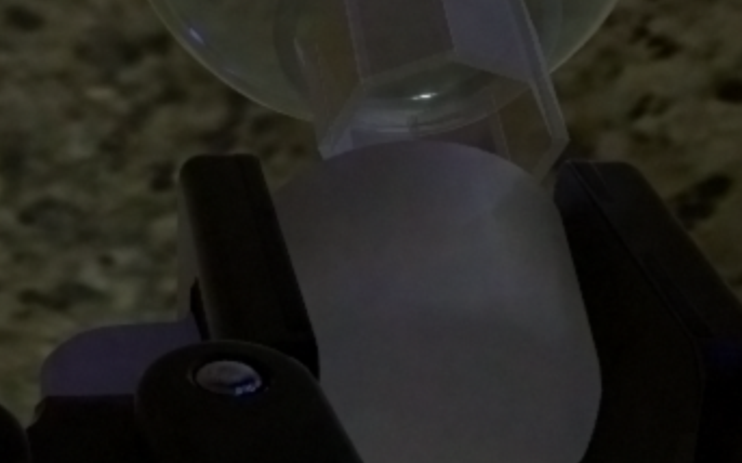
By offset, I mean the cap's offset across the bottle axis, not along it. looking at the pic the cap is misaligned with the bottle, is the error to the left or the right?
to the left
